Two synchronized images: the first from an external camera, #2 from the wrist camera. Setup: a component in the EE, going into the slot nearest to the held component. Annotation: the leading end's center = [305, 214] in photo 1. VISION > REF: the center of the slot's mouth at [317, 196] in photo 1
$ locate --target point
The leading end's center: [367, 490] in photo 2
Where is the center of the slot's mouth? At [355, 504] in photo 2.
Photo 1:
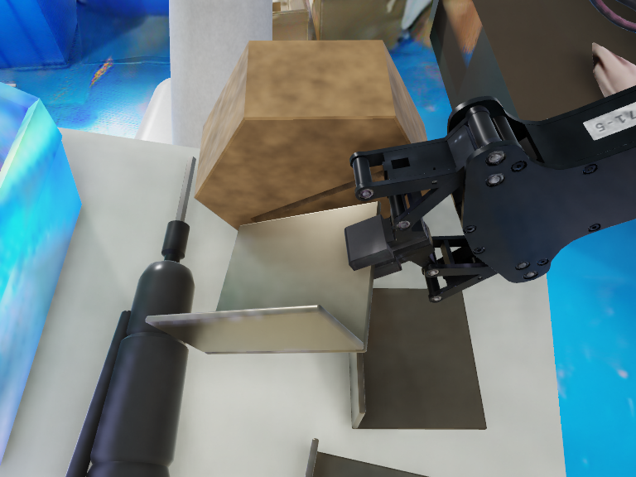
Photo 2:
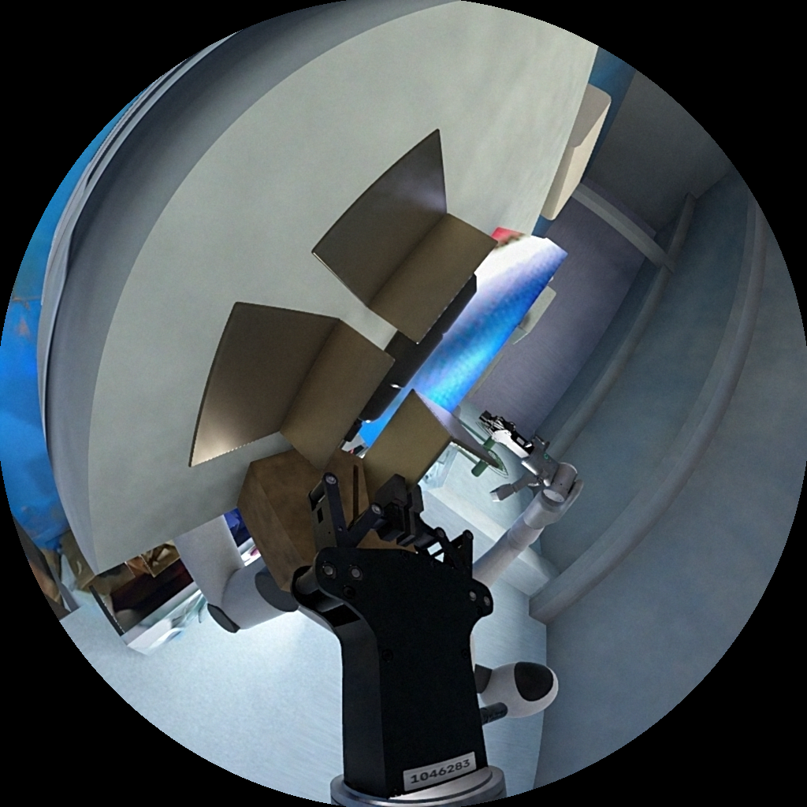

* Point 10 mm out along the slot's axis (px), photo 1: [318, 213]

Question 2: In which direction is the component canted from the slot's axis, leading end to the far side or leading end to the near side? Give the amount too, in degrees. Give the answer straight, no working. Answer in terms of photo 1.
1° to the near side
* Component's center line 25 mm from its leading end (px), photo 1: [296, 259]
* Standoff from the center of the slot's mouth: 11.0 mm
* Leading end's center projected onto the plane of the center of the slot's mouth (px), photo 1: [304, 196]
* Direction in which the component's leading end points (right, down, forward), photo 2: [-0.57, 0.80, 0.17]
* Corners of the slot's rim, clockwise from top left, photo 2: [353, 464], [358, 466], [359, 555], [353, 553]
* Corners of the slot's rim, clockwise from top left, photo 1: [249, 218], [391, 166], [394, 172], [254, 222]
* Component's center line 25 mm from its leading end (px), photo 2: [388, 463]
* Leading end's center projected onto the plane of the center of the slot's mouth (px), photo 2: [360, 499]
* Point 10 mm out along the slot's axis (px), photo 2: [362, 495]
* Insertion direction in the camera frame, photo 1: [-0.04, -0.85, 0.53]

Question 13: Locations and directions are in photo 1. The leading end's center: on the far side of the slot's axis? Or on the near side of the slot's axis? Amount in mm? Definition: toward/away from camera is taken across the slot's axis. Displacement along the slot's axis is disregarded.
0.3 mm to the near side
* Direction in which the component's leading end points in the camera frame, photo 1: [0.15, -0.85, 0.50]
